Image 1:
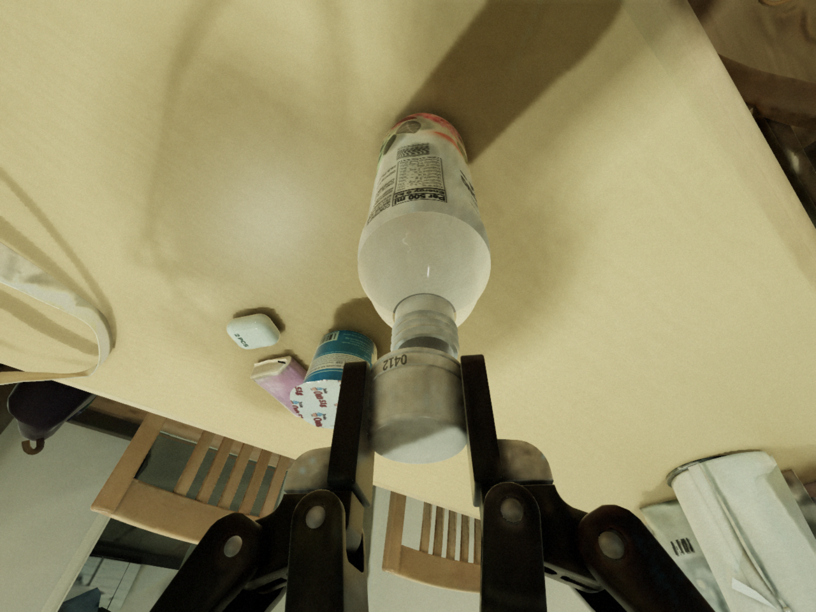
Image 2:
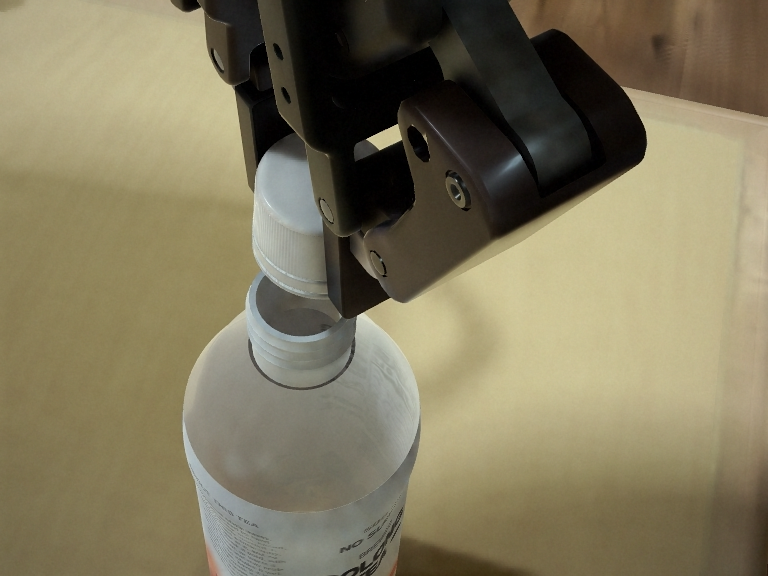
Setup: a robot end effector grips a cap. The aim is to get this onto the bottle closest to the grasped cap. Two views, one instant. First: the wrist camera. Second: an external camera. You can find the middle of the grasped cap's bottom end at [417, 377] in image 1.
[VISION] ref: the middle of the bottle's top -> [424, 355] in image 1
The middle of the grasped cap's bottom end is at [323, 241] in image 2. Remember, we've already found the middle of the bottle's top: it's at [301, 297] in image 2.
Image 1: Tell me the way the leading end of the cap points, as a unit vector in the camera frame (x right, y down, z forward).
[0.02, -0.68, 0.73]
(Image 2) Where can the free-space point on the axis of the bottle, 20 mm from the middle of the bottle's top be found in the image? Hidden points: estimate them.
[301, 248]
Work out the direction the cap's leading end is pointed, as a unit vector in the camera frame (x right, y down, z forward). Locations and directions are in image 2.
[-0.06, 0.55, 0.83]
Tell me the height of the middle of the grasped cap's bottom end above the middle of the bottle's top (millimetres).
15 mm
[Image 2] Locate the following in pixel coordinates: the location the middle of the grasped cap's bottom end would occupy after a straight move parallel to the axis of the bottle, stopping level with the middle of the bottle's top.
[322, 278]
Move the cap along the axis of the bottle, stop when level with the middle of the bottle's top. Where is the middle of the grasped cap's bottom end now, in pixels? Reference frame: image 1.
[417, 343]
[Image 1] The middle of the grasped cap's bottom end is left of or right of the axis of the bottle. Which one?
Left
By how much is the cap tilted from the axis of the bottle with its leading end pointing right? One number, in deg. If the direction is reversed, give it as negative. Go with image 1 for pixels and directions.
0
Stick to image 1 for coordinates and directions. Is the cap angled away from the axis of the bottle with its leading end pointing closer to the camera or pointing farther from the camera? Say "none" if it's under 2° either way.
none
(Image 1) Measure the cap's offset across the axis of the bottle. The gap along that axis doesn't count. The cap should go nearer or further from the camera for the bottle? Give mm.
Further, 7 mm.
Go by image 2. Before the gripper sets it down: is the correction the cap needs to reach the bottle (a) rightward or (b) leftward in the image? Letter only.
b
